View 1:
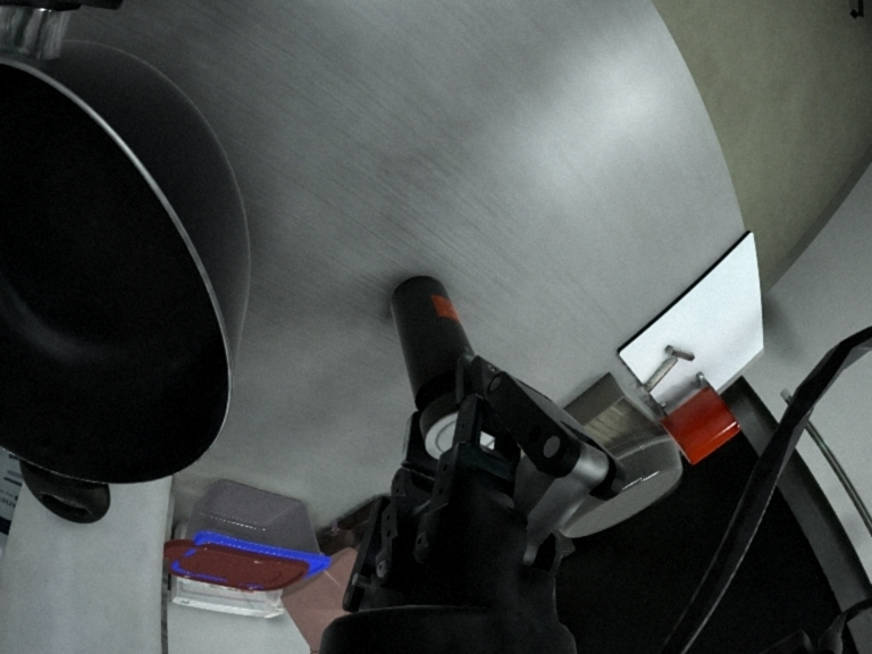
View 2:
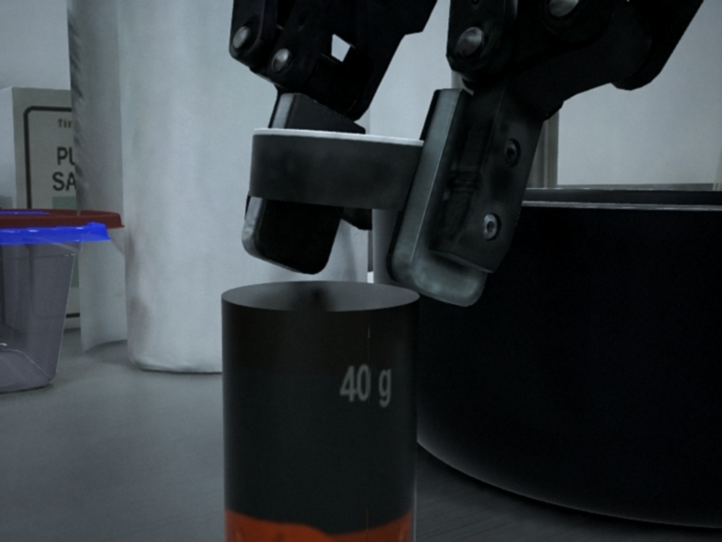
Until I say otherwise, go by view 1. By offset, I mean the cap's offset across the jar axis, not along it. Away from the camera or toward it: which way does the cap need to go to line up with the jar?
away
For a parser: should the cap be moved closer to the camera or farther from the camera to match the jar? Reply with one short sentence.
It should be moved farther from the camera.
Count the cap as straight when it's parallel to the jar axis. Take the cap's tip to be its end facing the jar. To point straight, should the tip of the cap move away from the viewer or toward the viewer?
toward
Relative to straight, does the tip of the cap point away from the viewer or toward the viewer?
away
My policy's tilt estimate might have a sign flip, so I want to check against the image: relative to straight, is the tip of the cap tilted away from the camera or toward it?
The tip is tilted away from the camera.
